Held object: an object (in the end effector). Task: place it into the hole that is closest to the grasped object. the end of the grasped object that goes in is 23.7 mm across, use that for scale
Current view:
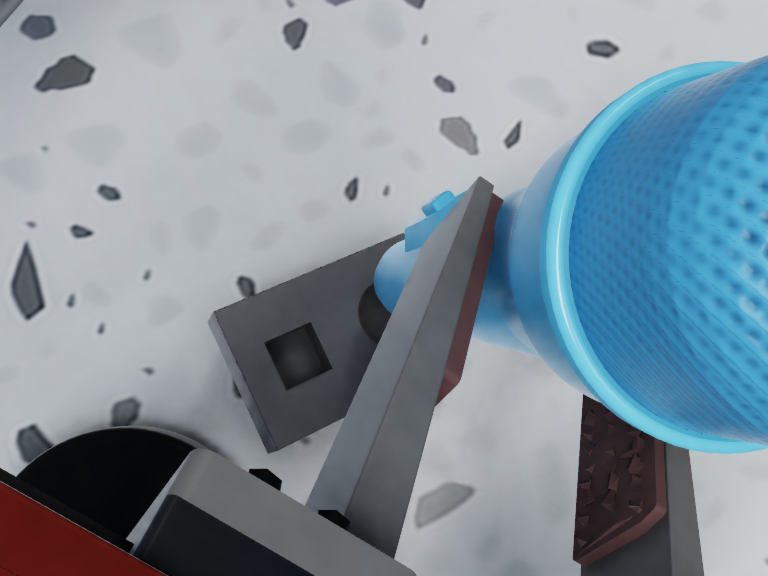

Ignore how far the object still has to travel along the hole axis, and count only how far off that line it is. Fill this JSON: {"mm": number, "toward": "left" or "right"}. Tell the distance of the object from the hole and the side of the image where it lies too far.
{"mm": 2.8, "toward": "right"}
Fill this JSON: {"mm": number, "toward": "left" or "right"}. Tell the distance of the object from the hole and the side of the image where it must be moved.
{"mm": 2.8, "toward": "left"}
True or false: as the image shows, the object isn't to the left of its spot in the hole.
True
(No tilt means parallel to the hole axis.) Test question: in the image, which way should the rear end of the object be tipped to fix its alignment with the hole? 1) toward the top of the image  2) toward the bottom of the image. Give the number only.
1
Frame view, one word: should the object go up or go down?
down
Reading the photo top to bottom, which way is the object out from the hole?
Toward the top
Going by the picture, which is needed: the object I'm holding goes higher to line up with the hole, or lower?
lower
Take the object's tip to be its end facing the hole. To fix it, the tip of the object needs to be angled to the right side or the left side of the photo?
It needs to be angled to the left side.
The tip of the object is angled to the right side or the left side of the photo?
It is angled to the right side.
